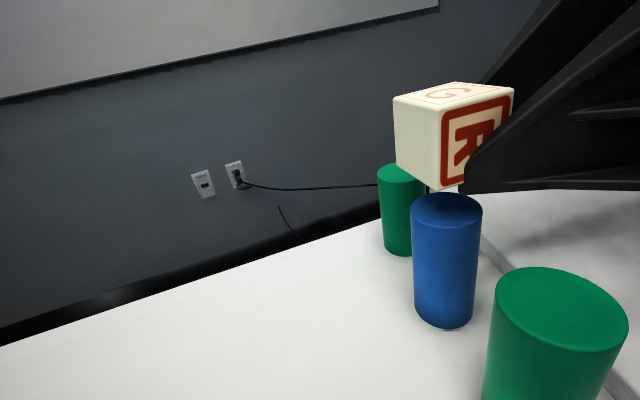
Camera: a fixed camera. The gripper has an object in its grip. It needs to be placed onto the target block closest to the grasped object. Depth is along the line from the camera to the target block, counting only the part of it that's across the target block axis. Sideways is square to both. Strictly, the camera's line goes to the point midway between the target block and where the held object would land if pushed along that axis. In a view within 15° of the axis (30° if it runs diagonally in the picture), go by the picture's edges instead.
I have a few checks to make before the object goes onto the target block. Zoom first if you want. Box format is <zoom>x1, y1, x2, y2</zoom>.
<zoom>340, 40, 550, 250</zoom>
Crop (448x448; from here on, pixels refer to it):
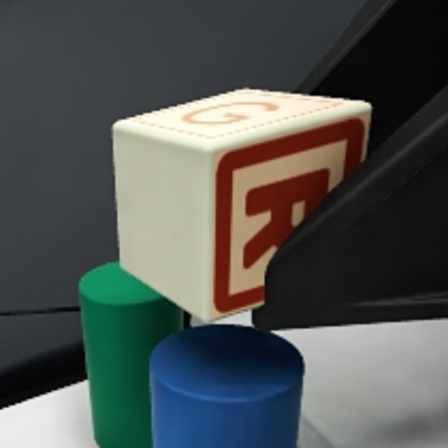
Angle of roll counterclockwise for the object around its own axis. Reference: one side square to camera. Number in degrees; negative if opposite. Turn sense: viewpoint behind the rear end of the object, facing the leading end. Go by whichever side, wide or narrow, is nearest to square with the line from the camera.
+35
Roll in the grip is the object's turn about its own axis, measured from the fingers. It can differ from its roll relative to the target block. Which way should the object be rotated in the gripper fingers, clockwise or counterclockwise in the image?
Clockwise
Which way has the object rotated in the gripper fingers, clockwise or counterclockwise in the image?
Counterclockwise
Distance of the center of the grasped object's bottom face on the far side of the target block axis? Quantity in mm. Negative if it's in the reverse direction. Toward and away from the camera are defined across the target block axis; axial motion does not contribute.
0
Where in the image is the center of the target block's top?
[223, 357]
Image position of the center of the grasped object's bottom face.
[224, 274]
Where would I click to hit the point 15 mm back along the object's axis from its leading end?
[225, 196]
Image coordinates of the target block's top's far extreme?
[224, 322]
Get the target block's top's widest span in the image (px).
156 px
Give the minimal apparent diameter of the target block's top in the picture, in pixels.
77 px
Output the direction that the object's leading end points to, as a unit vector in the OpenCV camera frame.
[0.19, 0.86, 0.47]
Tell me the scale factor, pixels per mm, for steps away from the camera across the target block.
2.7
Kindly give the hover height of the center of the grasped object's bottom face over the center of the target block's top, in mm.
18 mm
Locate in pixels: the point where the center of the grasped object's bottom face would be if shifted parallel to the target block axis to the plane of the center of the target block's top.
[222, 357]
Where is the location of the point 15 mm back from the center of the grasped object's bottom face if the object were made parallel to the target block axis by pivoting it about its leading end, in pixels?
[225, 196]
